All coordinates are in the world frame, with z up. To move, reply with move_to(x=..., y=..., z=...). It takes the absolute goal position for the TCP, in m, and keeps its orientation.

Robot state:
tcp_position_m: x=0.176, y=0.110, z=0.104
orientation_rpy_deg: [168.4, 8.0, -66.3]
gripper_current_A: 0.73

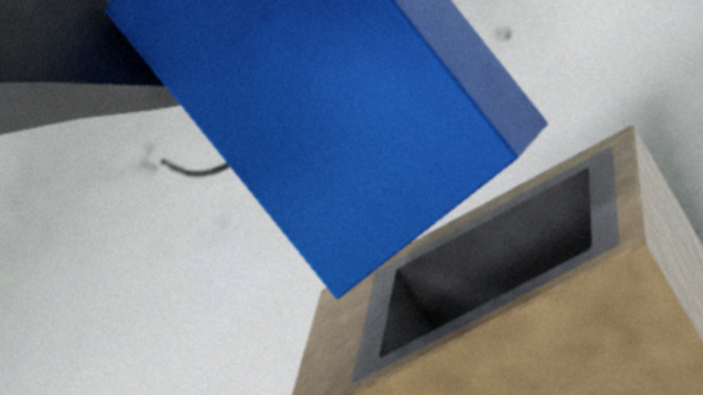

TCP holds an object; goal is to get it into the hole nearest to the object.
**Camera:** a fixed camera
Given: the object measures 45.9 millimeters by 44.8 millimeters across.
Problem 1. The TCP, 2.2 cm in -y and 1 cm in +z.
move_to(x=0.176, y=0.088, z=0.114)
